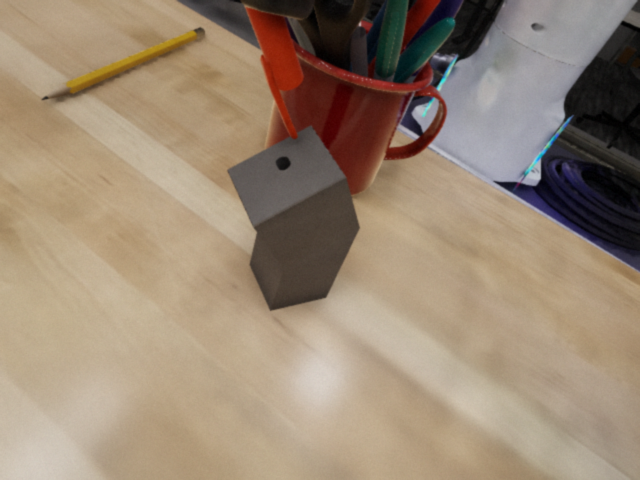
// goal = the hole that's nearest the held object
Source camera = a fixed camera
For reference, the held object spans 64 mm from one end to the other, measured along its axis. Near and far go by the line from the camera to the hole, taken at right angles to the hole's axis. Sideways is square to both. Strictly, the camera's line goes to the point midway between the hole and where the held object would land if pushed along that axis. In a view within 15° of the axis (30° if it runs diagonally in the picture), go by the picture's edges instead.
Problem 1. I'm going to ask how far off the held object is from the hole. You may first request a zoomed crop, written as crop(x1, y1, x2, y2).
crop(230, 70, 350, 190)
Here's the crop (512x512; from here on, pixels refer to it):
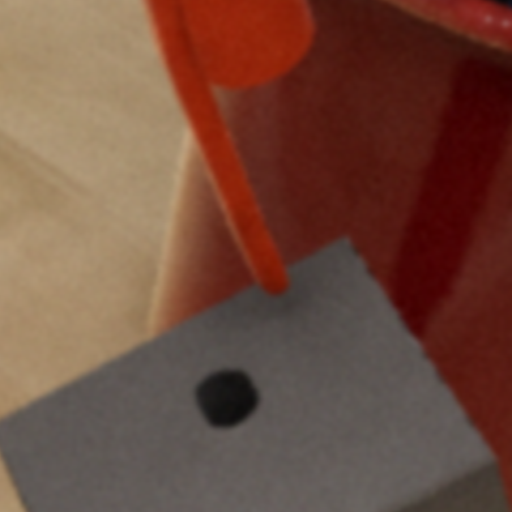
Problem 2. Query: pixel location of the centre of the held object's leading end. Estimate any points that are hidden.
(276, 287)
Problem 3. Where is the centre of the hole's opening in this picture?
(227, 397)
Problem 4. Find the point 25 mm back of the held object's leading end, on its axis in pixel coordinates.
(181, 53)
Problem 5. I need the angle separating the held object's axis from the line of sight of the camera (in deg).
46°
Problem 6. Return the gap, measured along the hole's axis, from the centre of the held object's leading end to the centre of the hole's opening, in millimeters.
1.6 mm
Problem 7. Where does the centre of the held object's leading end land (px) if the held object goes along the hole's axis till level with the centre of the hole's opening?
(281, 300)
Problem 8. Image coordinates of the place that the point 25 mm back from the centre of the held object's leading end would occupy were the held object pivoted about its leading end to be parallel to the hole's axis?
(183, 56)
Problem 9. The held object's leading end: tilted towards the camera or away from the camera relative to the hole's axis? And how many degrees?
Towards, 1°
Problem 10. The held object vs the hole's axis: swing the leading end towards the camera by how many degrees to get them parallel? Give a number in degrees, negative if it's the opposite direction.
-1
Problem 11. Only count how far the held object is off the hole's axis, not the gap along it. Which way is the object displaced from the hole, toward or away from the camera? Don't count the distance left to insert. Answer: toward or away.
away
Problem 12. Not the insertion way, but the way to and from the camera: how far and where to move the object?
7.7 mm closer to the camera
